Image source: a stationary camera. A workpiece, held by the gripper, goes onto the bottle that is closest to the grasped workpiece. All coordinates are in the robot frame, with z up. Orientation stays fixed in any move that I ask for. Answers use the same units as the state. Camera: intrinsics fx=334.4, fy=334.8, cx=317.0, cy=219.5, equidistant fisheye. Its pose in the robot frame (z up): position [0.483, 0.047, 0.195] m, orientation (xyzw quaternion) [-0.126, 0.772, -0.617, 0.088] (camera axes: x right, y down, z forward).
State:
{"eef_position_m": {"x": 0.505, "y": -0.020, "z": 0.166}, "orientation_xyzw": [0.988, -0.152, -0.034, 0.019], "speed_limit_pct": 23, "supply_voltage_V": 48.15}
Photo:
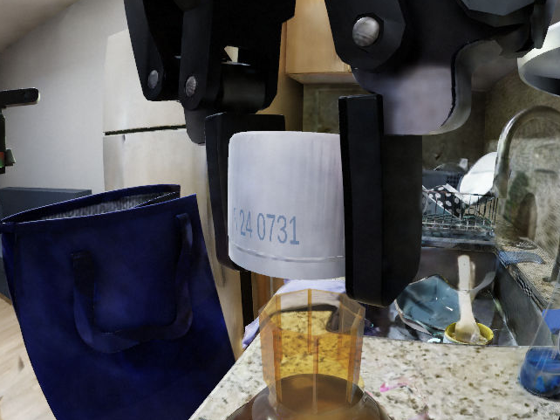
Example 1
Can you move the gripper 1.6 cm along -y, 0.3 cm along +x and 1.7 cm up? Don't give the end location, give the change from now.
{"x": 0.003, "y": -0.016, "z": 0.017}
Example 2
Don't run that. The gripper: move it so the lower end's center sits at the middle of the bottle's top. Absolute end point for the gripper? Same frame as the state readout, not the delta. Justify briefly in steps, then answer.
Now at {"x": 0.505, "y": -0.020, "z": 0.166}
Move by {"x": -0.001, "y": -0.004, "z": -0.016}
x: 0.505 - 0.001 = 0.504
y: -0.020 - 0.004 = -0.024
z: 0.166 - 0.016 = 0.150
=> {"x": 0.504, "y": -0.024, "z": 0.150}
